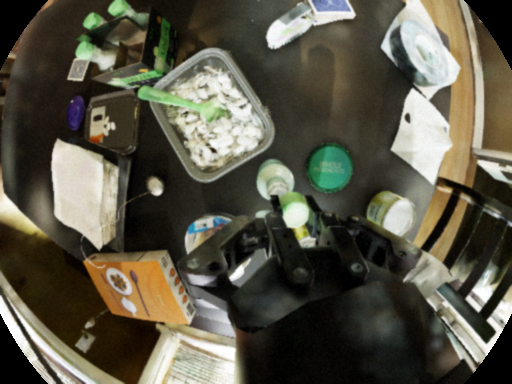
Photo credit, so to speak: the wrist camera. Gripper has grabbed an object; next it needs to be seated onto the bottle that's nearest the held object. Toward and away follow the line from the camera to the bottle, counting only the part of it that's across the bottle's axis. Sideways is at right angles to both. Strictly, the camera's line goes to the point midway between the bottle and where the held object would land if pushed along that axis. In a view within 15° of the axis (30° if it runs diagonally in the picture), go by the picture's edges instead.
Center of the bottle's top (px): [279, 196]
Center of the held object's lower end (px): [291, 204]
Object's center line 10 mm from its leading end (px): [293, 210]
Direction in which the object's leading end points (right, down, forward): [-0.01, -0.41, 0.91]
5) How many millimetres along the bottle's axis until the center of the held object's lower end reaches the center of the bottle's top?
Hard to tell from this far: probably 10 to 29 mm. A closer look would help.
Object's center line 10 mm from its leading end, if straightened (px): [292, 208]
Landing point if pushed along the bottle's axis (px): [288, 200]
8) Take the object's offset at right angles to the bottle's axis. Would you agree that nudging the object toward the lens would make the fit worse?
No
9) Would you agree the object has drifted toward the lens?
No
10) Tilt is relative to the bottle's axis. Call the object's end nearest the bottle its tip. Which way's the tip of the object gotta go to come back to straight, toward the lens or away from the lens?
Away
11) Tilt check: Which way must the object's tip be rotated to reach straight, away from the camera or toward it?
The tip must be rotated 10° away from the camera.
